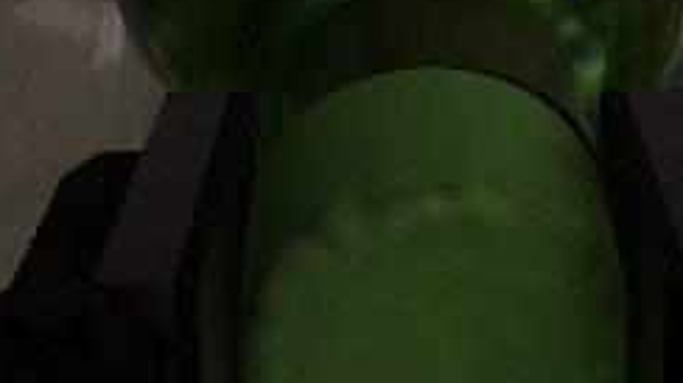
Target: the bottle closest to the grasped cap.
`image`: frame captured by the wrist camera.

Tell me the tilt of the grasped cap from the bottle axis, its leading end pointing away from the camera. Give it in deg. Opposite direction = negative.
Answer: 4

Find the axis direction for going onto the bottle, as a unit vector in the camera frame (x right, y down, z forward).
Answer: [-0.08, -0.40, 0.92]

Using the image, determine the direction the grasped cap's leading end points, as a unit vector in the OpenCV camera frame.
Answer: [-0.06, -0.34, 0.94]

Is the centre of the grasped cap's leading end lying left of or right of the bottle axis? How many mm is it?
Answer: left, 1.6 mm

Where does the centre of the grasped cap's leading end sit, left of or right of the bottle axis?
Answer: left

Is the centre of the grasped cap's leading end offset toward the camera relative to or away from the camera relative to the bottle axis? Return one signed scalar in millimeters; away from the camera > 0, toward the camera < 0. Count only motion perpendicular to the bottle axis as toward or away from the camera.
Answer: 0.3

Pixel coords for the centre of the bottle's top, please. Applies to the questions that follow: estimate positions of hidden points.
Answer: [444, 207]

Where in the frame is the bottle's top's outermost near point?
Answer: [428, 66]

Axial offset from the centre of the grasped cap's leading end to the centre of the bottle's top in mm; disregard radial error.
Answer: 2.7 mm

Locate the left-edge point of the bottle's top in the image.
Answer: [284, 226]

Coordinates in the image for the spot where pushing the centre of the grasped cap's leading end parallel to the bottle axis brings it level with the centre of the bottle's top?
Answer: [425, 212]

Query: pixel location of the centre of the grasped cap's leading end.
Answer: [426, 230]

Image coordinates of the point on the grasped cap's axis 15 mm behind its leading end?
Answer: [435, 334]
